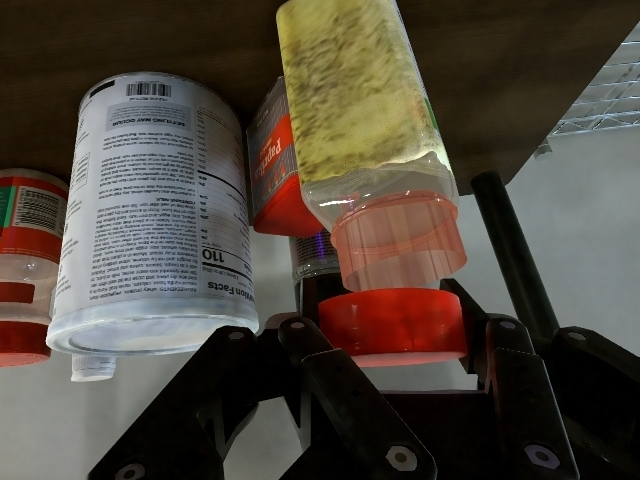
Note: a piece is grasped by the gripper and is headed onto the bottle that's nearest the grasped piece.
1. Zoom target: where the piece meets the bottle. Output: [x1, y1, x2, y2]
[230, 150, 560, 480]
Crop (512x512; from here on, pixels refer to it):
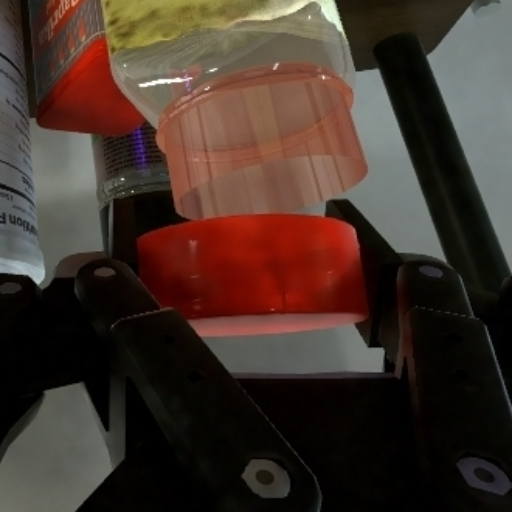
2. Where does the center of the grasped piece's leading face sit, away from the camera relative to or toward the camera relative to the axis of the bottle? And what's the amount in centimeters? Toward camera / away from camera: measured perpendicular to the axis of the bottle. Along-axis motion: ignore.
away, 0.18 cm
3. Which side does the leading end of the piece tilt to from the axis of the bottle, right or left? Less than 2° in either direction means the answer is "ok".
right
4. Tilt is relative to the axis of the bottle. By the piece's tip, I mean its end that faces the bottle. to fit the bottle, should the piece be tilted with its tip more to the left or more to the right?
left
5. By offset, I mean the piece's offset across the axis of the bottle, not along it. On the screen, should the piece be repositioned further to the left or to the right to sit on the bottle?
It should be repositioned further to the right.
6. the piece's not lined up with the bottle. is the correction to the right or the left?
to the right
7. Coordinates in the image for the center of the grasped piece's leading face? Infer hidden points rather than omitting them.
(240, 243)
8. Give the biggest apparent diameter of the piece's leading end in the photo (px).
225 px
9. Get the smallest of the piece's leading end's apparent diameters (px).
49 px
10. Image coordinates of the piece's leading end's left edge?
(133, 252)
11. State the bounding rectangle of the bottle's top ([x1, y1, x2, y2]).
[155, 77, 355, 164]
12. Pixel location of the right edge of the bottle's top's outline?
(355, 104)
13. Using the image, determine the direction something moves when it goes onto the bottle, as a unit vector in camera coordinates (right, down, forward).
[-0.14, -0.91, 0.39]
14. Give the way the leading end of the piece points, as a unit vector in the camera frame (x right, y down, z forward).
[-0.04, -0.92, 0.38]
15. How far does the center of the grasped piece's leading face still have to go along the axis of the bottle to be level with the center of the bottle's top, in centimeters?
2.90 cm
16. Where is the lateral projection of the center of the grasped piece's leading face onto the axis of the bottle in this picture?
(279, 233)
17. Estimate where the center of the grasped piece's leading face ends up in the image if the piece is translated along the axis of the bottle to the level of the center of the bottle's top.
(217, 137)
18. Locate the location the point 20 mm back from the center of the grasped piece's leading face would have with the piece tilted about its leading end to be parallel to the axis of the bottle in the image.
(257, 325)
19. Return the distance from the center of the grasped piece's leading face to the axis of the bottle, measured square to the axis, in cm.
1.01 cm
